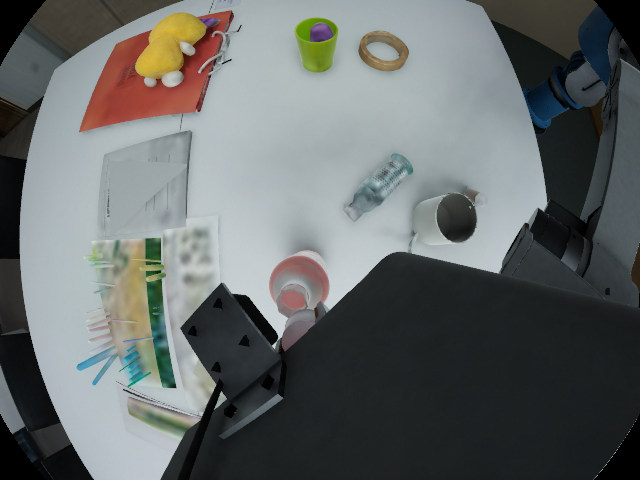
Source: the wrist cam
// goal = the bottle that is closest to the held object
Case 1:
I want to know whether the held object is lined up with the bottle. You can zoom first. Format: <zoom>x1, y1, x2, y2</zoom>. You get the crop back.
<zoom>250, 260, 360, 370</zoom>
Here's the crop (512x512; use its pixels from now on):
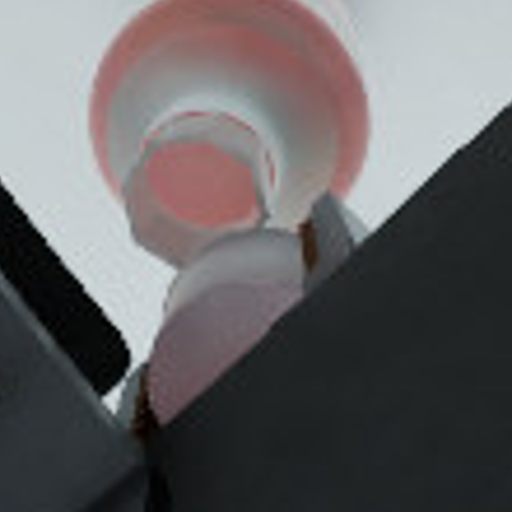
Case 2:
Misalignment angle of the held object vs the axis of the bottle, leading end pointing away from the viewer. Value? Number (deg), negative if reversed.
1
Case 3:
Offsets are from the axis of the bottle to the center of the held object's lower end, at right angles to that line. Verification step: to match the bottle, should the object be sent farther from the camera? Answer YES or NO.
NO
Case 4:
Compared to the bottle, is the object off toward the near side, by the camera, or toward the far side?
Toward the far side, 10.8 mm.
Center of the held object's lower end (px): (267, 329)
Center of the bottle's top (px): (193, 203)
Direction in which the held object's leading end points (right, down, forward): [0.00, 0.02, 1.00]
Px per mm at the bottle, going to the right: 6.2
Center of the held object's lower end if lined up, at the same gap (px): (179, 234)
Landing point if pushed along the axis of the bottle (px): (272, 289)
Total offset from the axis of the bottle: 19.3 mm
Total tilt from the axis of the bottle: 1 degree
